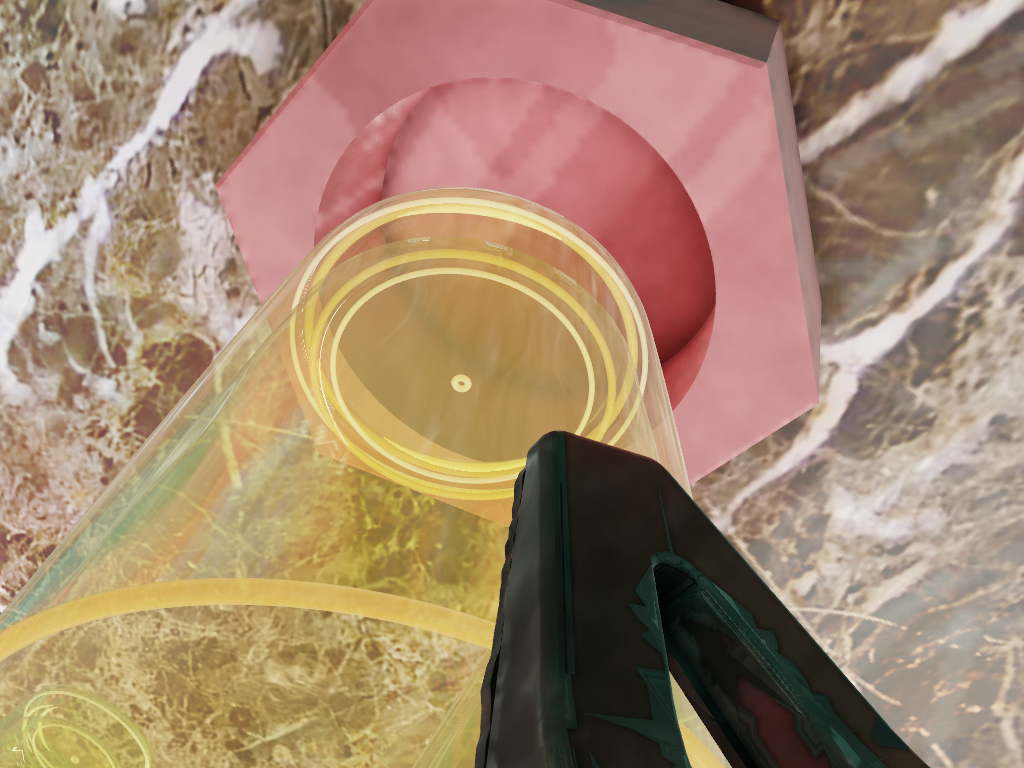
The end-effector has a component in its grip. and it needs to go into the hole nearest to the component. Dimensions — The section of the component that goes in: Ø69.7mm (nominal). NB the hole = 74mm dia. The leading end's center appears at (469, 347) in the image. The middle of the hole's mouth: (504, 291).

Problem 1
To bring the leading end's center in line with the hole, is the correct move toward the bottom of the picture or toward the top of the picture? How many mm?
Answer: Up, 5.8 mm
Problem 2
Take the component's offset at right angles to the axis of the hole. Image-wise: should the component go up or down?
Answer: Up
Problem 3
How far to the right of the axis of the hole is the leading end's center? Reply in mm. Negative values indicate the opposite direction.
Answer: -2.6
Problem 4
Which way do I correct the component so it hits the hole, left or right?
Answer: right
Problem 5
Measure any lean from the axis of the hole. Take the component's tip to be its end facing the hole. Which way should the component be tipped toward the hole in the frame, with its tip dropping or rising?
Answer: dropping
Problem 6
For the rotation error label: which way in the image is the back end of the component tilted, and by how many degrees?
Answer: Right, 10°
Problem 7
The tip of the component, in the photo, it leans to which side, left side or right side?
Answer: left
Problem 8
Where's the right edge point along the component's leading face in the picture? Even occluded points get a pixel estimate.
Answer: (650, 352)
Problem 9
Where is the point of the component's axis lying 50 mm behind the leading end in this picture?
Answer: (417, 565)
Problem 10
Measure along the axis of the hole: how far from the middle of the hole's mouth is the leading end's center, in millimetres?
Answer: 12.2 mm
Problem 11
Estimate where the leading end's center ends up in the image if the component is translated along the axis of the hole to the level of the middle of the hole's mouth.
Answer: (490, 319)
